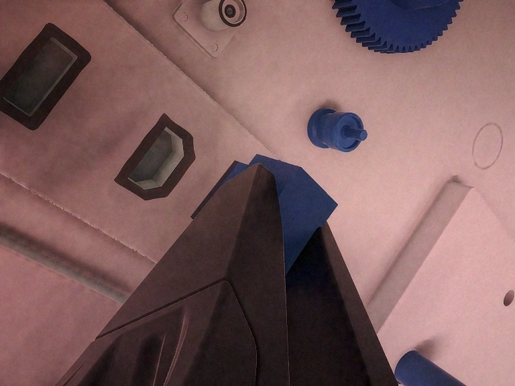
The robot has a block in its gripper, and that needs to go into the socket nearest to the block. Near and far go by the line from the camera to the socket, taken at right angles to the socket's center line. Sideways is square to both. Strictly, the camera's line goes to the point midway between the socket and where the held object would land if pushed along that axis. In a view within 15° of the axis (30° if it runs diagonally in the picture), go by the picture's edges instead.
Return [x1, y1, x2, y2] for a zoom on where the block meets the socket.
[70, 0, 350, 280]
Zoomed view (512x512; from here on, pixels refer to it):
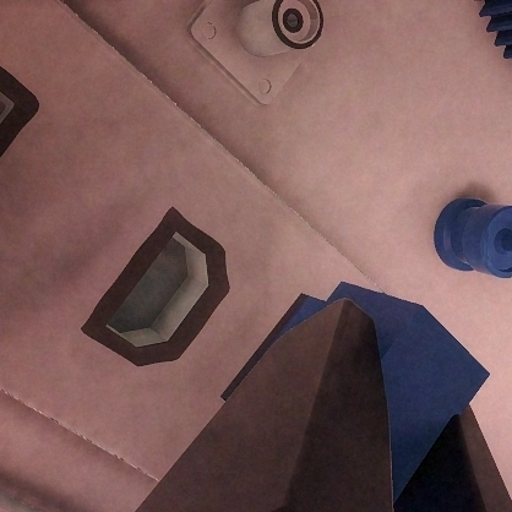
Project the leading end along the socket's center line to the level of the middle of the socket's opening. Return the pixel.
(198, 313)
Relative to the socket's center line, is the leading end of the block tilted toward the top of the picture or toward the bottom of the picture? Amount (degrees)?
down, 1°
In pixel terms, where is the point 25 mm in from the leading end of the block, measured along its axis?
(387, 417)
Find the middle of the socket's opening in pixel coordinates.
(165, 296)
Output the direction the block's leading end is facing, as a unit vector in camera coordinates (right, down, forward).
[-0.49, -0.21, 0.85]
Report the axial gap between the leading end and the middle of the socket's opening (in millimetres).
33 mm
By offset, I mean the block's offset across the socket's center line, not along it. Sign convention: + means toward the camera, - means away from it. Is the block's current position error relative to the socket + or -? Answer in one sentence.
The error is -.
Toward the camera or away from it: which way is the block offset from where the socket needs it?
Away
